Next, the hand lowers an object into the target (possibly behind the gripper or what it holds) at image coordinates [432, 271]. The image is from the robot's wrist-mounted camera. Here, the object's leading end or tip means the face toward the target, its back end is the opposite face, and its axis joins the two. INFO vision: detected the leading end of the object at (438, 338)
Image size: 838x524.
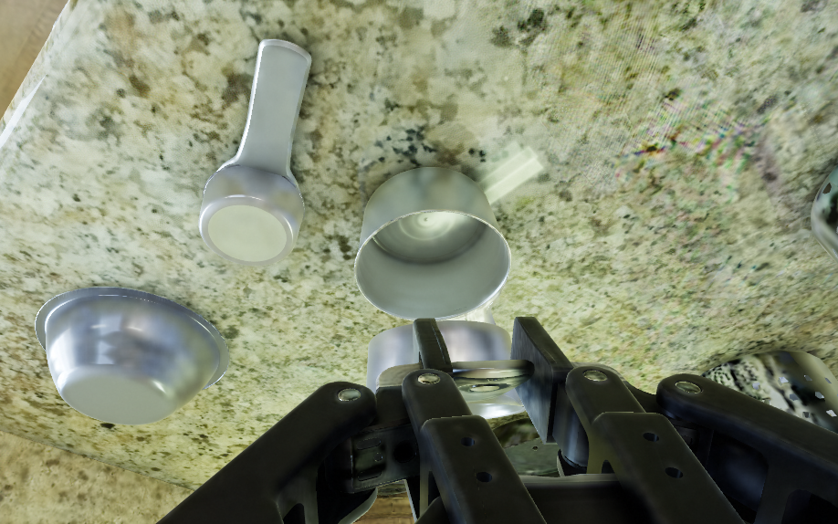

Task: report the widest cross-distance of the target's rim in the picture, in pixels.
152 px
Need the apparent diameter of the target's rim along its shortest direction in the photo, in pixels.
106 px
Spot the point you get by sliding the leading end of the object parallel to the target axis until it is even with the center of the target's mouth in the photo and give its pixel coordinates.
(429, 260)
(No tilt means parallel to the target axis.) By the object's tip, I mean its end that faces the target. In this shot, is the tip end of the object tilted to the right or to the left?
It's tilted to the right.
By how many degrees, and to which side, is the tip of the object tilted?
2.2° to the right
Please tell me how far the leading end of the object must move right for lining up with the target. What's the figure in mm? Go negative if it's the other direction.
+1
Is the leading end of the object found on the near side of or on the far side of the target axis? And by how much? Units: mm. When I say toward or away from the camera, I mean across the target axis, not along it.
Near side, 9 mm
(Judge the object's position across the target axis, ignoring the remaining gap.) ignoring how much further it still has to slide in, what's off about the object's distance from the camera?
it's too close
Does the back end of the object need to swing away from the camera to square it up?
No
